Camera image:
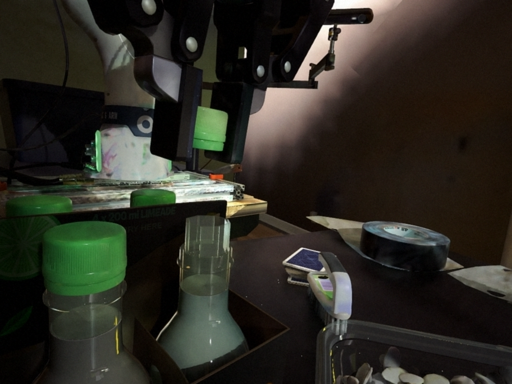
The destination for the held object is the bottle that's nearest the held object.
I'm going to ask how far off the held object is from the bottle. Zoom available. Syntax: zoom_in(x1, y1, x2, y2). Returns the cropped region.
zoom_in(90, 60, 280, 250)
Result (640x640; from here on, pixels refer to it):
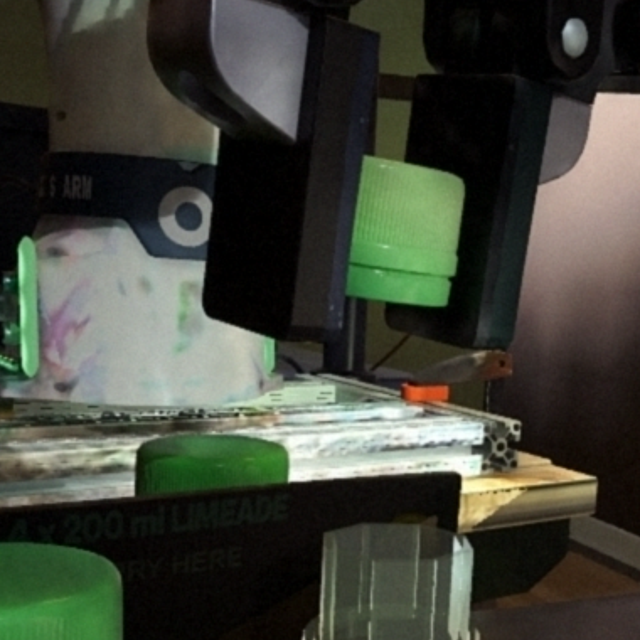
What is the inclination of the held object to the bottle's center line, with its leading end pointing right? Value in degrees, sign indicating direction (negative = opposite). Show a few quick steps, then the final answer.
Leading end at (358, 291)
10 mm back along its center line: (367, 219)
If it were straight, that would be at (361, 218)
The difference has a component of 6.1 px right
At about 7.39 px/mm, that's 6.1 / 7.39 = 0.8 mm
Its tail end leans asin(0.8 / 10) = 5° that way, so its leading end points left
So: -5
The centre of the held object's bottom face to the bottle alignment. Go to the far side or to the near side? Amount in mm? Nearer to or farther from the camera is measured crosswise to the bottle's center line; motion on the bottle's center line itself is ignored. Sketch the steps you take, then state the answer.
Leading end at (358, 291), bottle at (397, 541)
Gap along the axis ≈ 32.6 mm
Pushed straight on, it lands at (347, 518)
Its miss has a component of 21.0 px to the far side
Scale that way ≈ 1.83 px/mm
Offset = 21.0 / 1.83 = 11.5 mm
So: Near side, 11.5 mm
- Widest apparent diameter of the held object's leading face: 183 px
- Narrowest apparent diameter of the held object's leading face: 12 px
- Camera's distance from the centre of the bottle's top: 14.5 cm
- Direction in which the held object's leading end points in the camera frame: [-0.16, 0.97, 0.17]
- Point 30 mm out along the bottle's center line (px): (410, 319)
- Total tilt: 5 degrees
